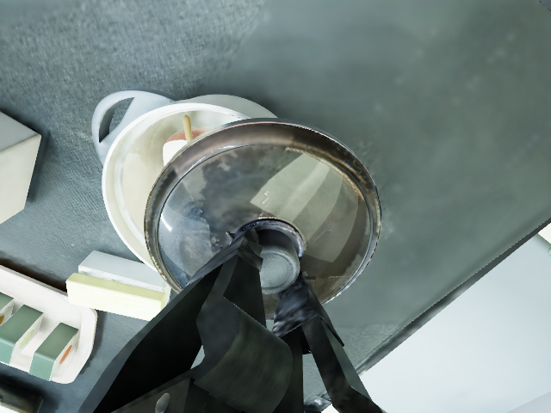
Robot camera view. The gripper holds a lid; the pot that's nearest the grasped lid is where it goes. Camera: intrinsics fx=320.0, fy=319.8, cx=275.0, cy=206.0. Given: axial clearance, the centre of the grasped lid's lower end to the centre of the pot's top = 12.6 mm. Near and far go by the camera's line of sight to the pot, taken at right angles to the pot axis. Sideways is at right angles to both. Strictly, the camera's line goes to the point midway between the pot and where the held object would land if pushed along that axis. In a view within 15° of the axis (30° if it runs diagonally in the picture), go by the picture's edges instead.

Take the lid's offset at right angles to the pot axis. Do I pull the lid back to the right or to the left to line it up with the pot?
left

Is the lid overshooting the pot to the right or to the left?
right

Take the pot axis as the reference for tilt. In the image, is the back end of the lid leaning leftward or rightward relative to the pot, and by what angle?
Rightward, 9°
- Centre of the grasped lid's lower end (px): [265, 231]
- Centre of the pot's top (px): [206, 212]
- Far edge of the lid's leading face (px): [232, 309]
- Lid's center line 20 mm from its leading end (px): [268, 256]
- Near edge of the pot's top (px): [238, 112]
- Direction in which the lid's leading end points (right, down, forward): [-0.09, -0.49, 0.87]
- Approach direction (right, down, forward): [0.09, -0.49, 0.87]
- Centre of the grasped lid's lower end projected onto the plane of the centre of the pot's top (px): [268, 218]
